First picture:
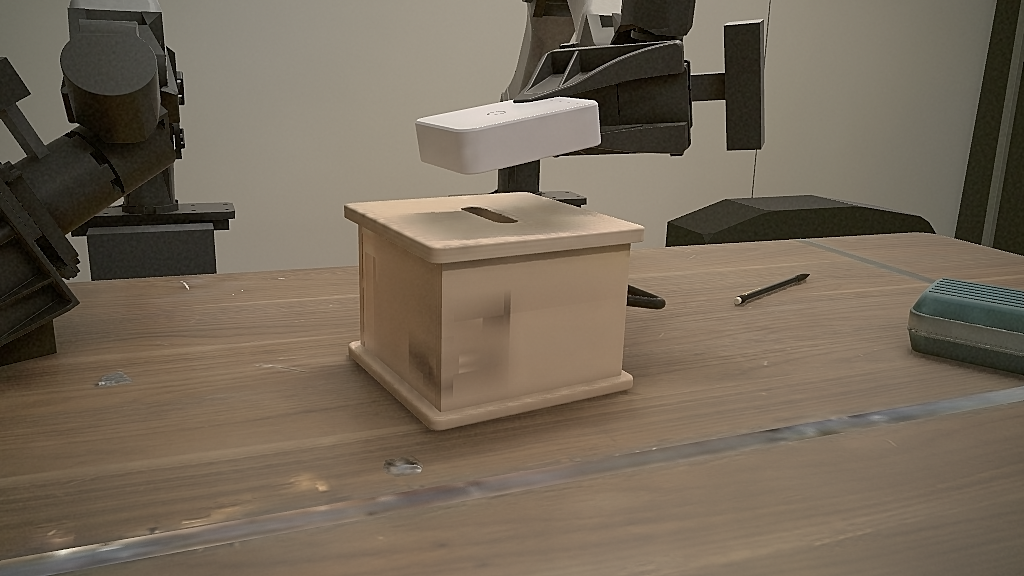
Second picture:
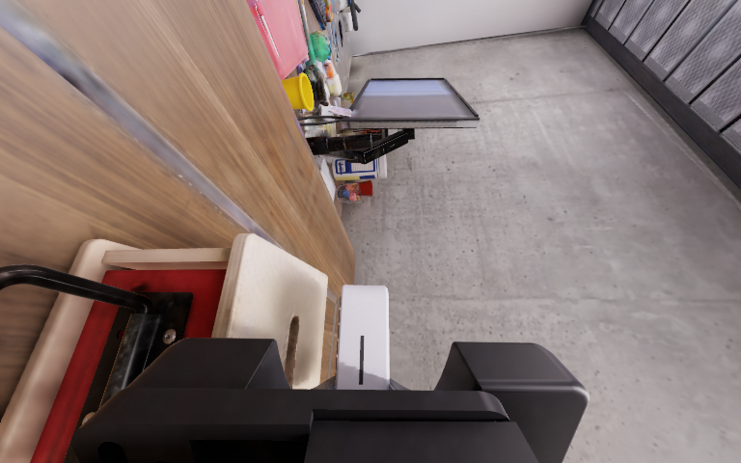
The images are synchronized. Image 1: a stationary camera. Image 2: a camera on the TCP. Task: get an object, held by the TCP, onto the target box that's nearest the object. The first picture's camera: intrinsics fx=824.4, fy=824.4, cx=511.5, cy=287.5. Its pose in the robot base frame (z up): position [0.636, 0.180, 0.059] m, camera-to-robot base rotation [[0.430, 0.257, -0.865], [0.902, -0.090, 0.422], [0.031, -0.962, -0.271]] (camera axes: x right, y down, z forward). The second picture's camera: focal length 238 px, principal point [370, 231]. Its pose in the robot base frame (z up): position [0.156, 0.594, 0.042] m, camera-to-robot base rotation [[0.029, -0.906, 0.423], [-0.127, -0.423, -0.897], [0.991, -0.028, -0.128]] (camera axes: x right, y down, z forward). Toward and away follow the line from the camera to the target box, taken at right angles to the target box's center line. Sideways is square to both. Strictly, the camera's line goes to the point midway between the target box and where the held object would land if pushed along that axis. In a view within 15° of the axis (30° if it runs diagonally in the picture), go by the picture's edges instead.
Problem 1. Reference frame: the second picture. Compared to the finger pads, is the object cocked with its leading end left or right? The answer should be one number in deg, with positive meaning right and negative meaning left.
-90

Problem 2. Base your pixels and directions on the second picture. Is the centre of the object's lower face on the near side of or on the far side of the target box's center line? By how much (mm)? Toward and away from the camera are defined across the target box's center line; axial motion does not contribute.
Near side, 11 mm

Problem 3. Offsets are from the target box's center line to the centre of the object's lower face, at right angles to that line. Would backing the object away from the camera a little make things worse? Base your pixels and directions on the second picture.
No

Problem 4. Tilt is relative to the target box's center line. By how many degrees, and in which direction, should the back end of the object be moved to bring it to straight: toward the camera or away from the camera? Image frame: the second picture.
10°, toward the camera

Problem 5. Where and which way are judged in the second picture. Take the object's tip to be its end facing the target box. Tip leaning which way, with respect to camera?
Toward the camera.

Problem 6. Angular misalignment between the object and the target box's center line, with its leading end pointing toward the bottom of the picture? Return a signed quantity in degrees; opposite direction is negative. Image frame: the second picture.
+1
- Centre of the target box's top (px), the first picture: [488, 214]
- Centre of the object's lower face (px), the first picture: [509, 153]
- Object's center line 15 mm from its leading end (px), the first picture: [507, 130]
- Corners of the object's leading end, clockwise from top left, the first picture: [416, 161], [543, 133], [607, 144], [468, 178]
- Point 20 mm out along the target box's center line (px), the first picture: [489, 184]
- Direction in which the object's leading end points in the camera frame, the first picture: [0.12, 0.93, 0.35]
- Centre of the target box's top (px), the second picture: [291, 358]
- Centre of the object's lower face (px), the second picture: [342, 348]
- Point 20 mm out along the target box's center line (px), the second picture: [316, 359]
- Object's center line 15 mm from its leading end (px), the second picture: [363, 348]
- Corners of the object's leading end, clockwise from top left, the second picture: [339, 282], [348, 298], [343, 392], [329, 454]
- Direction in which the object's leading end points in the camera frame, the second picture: [-1.00, -0.03, -0.03]
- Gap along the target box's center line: 41 mm
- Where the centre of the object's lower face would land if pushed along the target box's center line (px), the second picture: [286, 346]
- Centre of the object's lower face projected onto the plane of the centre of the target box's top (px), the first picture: [508, 216]

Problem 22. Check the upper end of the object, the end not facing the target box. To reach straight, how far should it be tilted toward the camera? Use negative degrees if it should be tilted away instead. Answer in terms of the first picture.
-5°
